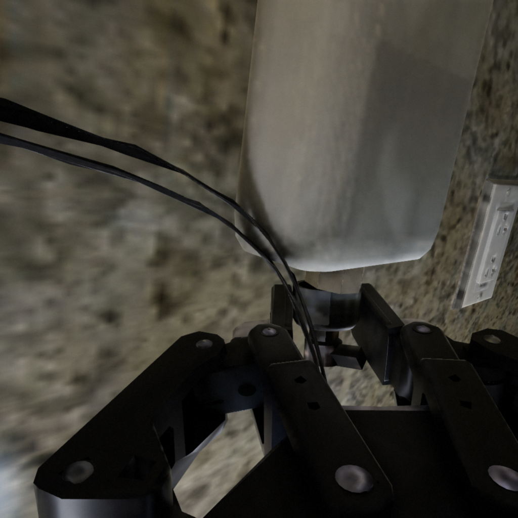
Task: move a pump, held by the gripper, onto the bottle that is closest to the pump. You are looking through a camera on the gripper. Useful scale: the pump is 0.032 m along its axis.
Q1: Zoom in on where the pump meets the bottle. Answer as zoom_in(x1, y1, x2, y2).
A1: zoom_in(250, 210, 430, 390)
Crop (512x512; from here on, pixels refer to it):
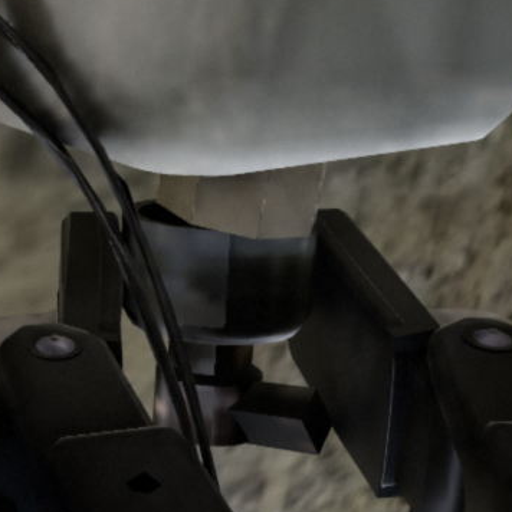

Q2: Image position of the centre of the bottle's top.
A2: (236, 210)

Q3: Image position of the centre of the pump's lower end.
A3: (219, 209)

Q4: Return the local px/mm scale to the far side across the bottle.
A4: 2.4

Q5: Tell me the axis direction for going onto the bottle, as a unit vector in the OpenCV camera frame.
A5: [0.13, -0.95, -0.27]

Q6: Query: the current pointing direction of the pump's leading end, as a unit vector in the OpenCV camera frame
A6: [0.04, -0.99, -0.16]

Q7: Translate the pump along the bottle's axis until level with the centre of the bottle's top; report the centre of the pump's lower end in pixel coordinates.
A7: (224, 181)

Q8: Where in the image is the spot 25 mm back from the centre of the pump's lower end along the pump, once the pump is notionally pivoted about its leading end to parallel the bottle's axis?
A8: (187, 380)

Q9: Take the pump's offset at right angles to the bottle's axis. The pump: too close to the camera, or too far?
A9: Too far

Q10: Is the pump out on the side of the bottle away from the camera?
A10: Yes

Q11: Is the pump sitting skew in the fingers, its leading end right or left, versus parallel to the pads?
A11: Right

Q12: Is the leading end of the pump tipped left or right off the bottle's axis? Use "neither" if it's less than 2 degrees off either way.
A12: Left

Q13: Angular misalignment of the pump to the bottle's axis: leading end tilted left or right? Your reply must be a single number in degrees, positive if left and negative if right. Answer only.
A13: +6

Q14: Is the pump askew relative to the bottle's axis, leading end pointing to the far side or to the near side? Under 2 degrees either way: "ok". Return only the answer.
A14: Far side

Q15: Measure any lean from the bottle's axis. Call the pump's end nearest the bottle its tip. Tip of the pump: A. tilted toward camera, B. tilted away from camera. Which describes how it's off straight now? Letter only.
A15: B
